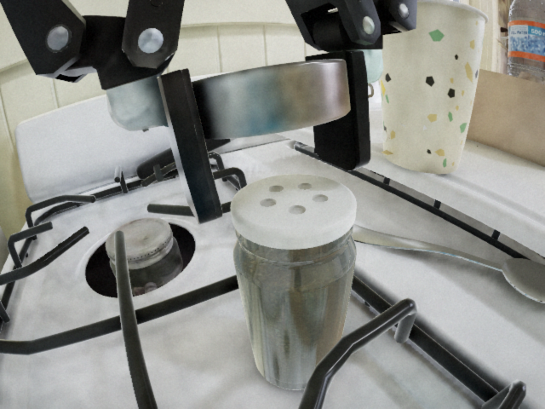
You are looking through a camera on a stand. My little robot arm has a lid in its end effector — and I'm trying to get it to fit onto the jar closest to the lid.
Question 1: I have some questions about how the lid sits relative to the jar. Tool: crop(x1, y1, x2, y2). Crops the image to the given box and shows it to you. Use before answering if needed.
crop(170, 0, 450, 280)
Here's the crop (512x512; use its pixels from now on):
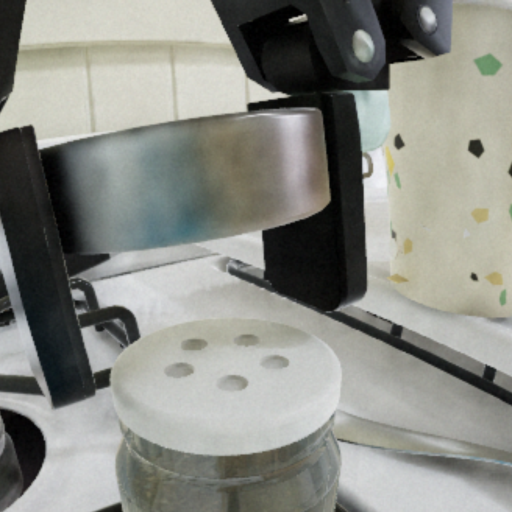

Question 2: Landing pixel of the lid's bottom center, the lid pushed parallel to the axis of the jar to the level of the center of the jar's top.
(194, 359)

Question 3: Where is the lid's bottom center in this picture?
(185, 214)

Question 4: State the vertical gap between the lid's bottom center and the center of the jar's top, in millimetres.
24.6 mm

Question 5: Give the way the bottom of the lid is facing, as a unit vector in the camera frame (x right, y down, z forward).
[0.15, 0.88, 0.46]

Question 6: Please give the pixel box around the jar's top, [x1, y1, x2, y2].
[110, 315, 340, 422]

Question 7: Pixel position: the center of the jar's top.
(225, 358)

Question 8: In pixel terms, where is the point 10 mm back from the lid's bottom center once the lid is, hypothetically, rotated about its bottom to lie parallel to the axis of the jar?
(181, 149)

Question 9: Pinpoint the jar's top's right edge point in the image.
(339, 353)

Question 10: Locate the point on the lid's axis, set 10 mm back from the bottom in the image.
(174, 150)

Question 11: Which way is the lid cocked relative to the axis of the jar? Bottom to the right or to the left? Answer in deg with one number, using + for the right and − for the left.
5

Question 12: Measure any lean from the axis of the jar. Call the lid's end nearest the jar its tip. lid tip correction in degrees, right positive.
-5

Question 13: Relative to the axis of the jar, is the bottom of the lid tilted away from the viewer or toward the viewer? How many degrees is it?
Toward, 1 degree
